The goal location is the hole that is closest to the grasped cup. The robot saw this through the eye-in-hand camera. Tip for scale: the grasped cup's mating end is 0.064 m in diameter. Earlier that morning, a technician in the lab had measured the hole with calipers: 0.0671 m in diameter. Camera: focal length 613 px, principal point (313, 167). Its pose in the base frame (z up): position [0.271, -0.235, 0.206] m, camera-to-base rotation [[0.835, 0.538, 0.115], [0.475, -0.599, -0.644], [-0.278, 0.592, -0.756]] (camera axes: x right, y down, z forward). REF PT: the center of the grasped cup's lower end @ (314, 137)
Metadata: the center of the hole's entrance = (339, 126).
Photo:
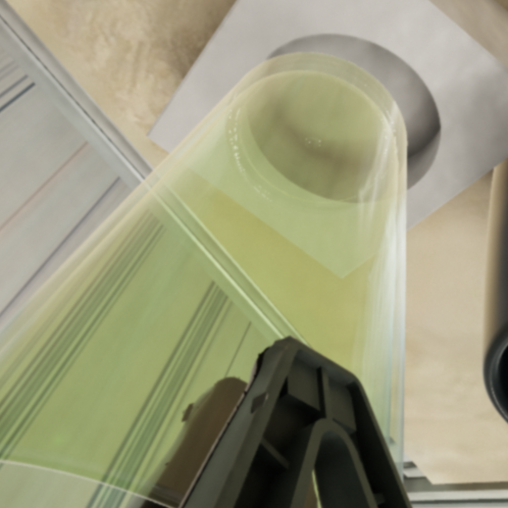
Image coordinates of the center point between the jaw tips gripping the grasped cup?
(286, 379)

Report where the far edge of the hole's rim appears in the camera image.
(307, 191)

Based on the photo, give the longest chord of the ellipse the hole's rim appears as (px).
200 px

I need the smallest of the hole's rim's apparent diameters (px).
162 px

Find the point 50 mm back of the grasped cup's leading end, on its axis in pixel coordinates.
(276, 230)

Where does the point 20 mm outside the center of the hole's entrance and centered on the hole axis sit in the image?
(324, 160)

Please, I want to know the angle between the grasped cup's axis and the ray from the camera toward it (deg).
32°

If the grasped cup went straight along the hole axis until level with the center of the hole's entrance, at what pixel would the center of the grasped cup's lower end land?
(320, 125)

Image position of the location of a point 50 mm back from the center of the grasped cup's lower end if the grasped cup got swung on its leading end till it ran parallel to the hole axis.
(263, 240)

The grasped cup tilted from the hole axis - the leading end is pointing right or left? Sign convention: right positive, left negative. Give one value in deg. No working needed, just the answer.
-2

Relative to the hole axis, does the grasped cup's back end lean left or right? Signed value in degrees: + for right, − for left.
+2

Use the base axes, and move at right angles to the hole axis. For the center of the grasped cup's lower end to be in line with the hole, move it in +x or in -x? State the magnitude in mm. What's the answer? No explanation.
+x, 5.3 mm

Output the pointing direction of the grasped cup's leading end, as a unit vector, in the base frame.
[-0.02, -0.11, -0.99]

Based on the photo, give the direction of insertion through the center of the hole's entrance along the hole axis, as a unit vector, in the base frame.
[0.00, 0.00, -1.00]

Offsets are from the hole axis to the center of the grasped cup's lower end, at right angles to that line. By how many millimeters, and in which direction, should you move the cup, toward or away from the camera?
3.3 mm toward the camera

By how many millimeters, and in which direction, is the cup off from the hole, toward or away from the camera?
3.3 mm away from the camera

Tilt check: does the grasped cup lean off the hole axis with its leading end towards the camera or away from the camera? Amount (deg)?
Away, 6°

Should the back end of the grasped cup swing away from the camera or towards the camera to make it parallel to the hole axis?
Away
